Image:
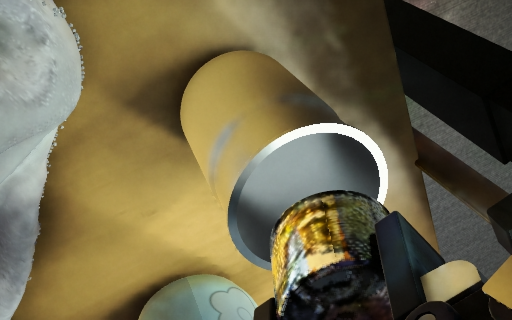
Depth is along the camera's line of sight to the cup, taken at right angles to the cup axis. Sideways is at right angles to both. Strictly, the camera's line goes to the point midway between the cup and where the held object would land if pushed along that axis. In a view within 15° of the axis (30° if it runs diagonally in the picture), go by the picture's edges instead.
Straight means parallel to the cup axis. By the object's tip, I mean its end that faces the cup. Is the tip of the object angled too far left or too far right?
Too far right
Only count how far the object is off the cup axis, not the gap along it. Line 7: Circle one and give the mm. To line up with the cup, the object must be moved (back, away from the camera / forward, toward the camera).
Back, away from the camera, 3 mm
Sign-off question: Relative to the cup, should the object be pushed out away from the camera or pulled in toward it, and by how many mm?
Out away from the camera, 3 mm
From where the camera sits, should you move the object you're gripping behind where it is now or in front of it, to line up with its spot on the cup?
Behind
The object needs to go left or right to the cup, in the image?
Right
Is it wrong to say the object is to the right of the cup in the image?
Yes
